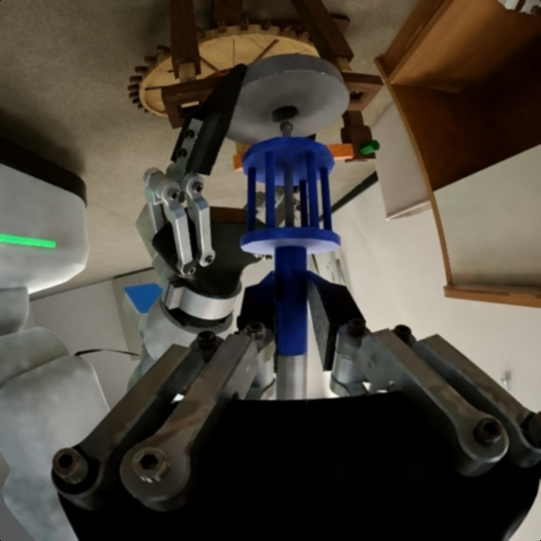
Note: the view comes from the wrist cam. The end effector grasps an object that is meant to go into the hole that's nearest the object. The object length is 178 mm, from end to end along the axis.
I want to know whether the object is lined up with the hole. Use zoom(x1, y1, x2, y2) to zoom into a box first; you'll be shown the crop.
zoom(230, 80, 330, 180)
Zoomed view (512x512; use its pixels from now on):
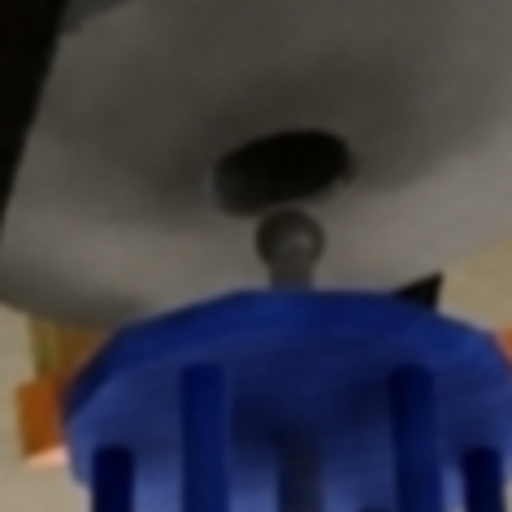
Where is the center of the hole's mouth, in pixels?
(282, 175)
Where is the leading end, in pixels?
(288, 214)
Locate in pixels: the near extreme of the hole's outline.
(271, 137)
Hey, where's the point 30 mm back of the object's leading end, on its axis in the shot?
(298, 436)
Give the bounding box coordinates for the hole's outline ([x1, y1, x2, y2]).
[208, 133, 355, 214]
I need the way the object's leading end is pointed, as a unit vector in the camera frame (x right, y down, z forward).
[-0.01, -1.00, 0.08]
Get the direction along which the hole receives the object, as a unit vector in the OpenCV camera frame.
[-0.21, -0.98, -0.01]
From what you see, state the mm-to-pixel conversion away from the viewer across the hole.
4.4
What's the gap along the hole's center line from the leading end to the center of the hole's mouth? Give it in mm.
5.4 mm
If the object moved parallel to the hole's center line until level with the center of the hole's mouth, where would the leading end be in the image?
(278, 177)
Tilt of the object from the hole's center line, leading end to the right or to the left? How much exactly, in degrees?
Right, 10 degrees
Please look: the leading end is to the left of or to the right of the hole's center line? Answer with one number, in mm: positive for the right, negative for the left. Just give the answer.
-0.6
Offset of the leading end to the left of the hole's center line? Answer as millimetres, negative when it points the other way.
+0.6
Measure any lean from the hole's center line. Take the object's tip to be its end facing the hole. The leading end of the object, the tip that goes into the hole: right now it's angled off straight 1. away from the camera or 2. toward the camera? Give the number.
1
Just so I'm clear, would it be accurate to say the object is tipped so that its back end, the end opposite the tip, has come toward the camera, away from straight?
Yes
